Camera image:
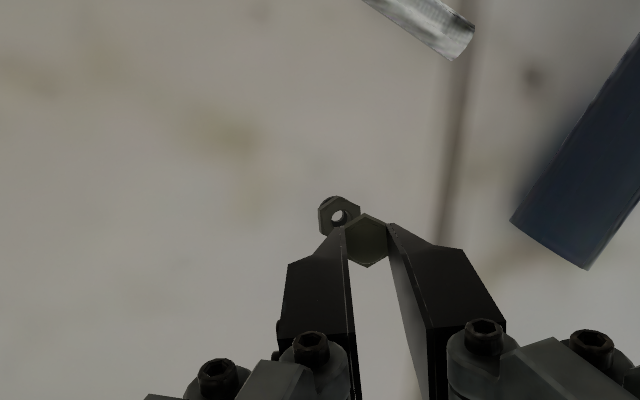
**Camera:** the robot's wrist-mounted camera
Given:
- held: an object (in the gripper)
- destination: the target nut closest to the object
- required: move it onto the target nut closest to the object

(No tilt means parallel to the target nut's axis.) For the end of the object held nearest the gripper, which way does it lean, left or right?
left
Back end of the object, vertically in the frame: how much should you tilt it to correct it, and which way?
11°, up
